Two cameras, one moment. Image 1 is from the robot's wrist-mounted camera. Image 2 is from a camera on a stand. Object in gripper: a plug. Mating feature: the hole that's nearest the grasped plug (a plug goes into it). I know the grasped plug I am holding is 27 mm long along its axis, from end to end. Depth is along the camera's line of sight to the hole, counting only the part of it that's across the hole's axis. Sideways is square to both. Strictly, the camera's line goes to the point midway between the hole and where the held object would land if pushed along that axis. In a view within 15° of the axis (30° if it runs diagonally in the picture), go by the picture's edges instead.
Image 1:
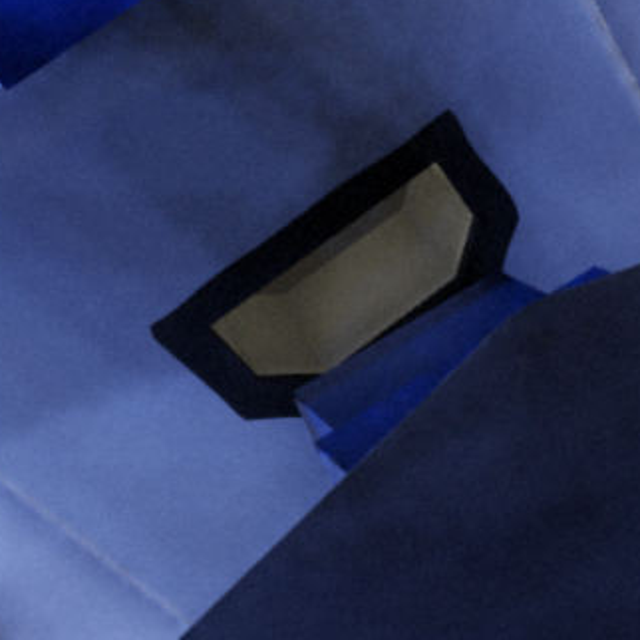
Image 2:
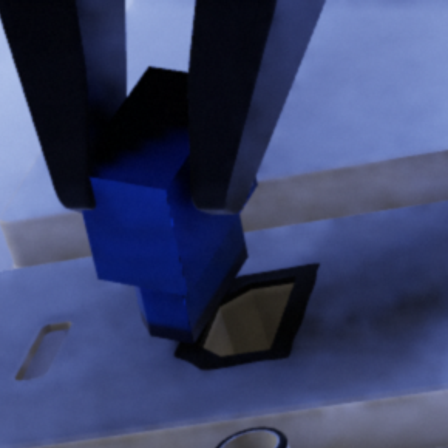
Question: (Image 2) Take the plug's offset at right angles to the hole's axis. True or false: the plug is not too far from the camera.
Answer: False
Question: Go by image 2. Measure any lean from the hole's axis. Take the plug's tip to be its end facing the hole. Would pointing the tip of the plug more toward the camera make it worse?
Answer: No
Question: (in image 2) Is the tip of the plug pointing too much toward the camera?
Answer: No
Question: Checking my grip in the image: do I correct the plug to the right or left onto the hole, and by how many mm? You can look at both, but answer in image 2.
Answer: Right, 6 mm
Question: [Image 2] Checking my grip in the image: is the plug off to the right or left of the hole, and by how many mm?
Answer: Left, 6 mm
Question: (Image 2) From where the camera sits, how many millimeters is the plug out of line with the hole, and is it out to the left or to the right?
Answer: 6 mm, to the left
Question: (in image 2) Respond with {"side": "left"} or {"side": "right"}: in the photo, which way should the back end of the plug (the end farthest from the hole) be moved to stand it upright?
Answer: {"side": "left"}
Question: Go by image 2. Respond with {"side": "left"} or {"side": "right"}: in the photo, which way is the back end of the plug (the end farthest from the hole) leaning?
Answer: {"side": "right"}
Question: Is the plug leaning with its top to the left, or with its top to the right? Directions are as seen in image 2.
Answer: Top to the right
